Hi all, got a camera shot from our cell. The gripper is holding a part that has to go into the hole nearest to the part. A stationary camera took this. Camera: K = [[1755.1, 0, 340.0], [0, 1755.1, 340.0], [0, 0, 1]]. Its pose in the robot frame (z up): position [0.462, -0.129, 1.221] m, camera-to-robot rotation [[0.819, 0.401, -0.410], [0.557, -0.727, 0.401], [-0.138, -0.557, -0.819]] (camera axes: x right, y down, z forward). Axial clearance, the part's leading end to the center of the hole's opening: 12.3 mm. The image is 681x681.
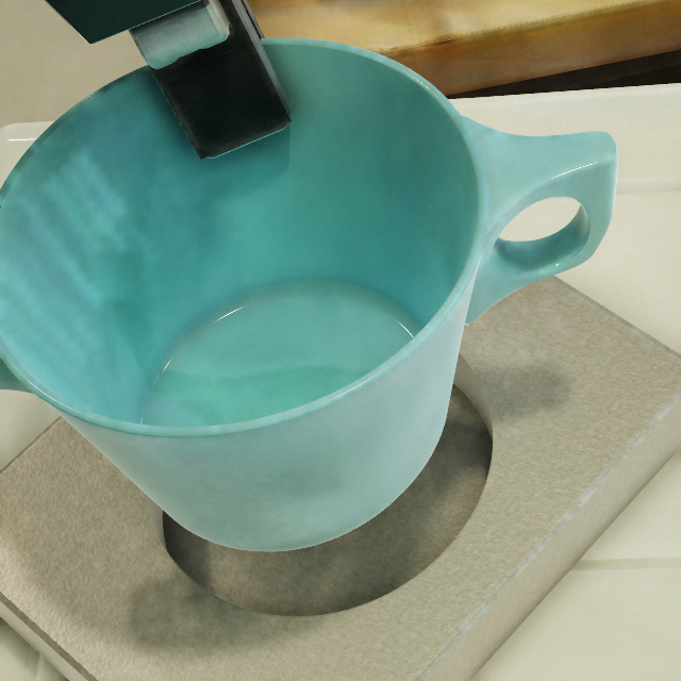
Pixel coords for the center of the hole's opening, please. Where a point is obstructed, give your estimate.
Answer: [318, 451]
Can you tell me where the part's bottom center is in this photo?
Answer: [294, 418]
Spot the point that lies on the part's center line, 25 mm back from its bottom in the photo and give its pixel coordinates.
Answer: [273, 347]
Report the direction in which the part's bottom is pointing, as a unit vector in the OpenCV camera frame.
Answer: [0.15, 0.61, 0.78]
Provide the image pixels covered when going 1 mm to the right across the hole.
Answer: 4.6
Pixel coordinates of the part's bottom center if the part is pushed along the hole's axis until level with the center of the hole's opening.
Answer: [303, 447]
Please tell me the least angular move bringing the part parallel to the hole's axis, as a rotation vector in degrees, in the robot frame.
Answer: [3, 3, 0]
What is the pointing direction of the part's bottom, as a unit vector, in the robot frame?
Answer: [0.05, -0.05, -1.00]
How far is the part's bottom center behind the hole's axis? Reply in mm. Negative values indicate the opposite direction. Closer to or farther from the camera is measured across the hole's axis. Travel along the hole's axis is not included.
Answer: 2.0
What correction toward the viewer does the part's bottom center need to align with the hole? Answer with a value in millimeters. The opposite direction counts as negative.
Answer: 2.0
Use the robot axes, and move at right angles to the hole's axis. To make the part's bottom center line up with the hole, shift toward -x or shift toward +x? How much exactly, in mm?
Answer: 3.4 mm +x
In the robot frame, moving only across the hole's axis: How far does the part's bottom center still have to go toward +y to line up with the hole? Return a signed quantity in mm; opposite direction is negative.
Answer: 0.8
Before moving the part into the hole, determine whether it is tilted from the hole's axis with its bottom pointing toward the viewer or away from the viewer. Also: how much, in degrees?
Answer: 4° toward
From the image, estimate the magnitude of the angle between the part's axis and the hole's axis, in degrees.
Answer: 4
